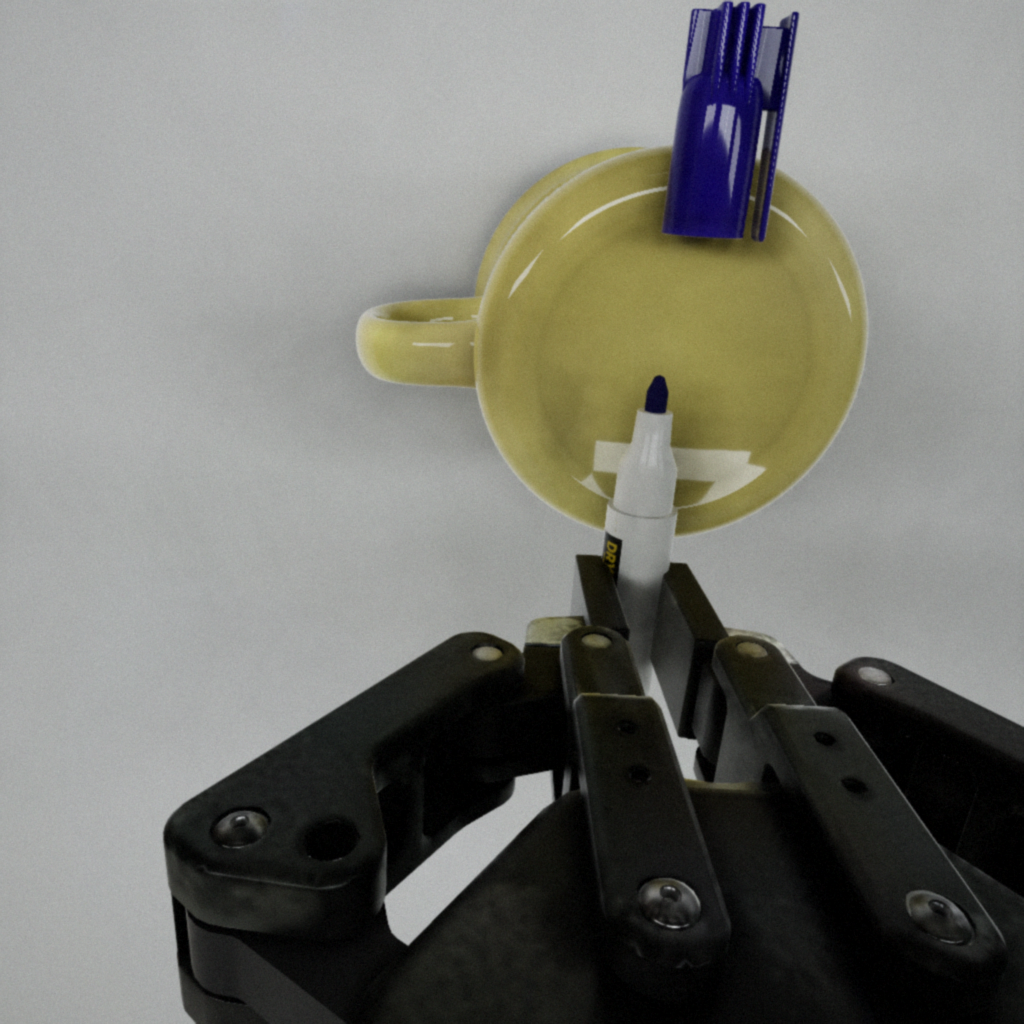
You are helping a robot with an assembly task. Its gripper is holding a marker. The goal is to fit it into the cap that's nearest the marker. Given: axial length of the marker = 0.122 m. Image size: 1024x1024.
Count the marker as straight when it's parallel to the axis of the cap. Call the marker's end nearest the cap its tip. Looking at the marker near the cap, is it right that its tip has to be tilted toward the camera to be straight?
Yes
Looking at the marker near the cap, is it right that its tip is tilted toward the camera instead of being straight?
No
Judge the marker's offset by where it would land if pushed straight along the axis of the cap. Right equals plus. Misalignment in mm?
-4.3 mm
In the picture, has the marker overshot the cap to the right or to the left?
It has overshot to the left.
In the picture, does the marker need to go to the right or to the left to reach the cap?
It needs to go to the right.
